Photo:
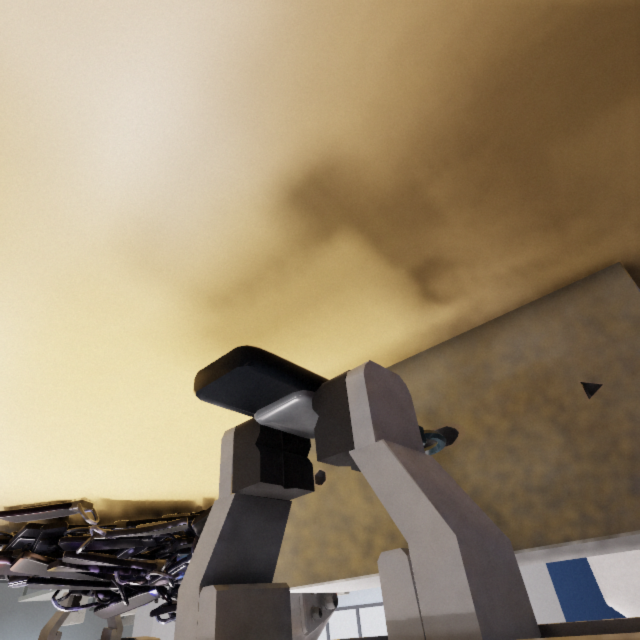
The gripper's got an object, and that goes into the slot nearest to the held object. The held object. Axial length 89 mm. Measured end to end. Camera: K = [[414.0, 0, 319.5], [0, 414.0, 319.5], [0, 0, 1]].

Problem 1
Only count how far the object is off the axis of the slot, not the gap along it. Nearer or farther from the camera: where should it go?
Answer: farther
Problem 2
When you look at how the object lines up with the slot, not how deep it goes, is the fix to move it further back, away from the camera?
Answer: Yes
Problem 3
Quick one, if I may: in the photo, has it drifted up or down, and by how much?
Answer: Down, 4 mm
